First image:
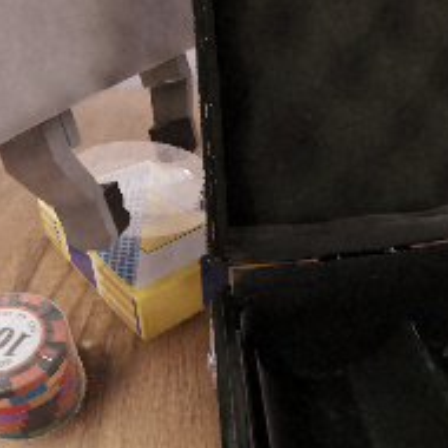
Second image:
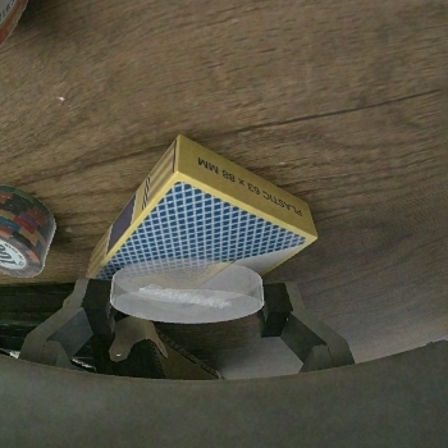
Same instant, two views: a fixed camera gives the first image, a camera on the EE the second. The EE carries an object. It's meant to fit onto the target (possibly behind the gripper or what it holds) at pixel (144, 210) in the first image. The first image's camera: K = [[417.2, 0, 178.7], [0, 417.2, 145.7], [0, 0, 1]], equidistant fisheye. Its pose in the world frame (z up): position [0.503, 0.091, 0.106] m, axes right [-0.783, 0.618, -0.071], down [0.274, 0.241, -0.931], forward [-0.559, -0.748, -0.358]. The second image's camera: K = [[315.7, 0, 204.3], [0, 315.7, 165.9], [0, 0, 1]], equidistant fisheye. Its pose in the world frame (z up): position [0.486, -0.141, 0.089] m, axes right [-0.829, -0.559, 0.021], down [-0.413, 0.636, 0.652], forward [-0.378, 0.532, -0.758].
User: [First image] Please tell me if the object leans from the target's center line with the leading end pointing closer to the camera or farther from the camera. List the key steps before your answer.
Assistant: If it were straight, the object would be seen about 63° from end-on
It's seen about 59° from end-on
Its back end leans 63 - 59 = 4° closer to the camera, so its leading end points farther from the camera
Answer: farther
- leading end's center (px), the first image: (140, 193)
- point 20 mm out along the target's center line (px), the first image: (139, 167)
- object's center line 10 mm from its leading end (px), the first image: (142, 171)
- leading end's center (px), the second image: (187, 285)
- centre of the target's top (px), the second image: (188, 269)
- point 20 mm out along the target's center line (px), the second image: (187, 312)
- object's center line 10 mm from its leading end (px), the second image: (186, 309)
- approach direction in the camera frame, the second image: [-0.02, -0.65, 0.76]
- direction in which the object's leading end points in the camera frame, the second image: [-0.01, -0.78, 0.63]
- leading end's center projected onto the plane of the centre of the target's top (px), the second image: (187, 268)
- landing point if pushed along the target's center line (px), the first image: (142, 211)
